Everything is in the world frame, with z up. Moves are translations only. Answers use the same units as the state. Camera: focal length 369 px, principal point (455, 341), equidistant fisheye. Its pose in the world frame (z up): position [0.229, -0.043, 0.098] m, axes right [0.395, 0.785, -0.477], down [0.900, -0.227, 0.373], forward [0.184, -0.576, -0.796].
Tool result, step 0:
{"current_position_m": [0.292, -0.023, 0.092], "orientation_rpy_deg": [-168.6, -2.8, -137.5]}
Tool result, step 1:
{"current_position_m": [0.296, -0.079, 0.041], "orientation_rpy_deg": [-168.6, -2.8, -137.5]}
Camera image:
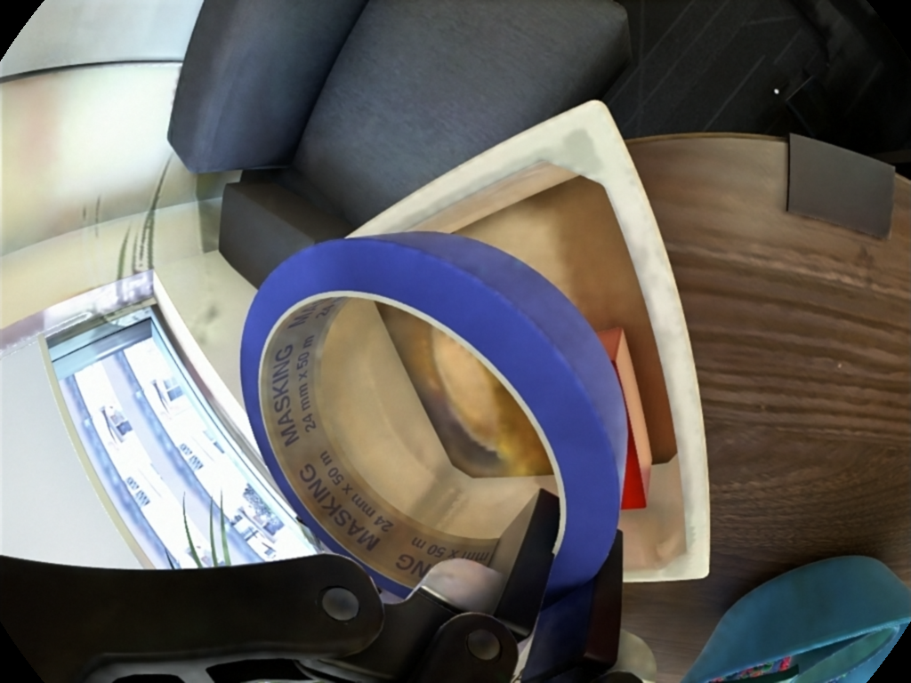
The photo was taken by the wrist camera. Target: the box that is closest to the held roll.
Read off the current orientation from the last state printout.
[-168.6, -2.8, -137.5]
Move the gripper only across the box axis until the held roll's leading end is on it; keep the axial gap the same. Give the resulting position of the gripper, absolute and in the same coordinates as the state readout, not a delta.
[0.306, -0.081, 0.041]
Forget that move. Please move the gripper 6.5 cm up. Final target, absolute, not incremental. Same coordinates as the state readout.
[0.296, -0.079, 0.106]
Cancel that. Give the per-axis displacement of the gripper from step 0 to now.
[0.004, -0.056, -0.051]
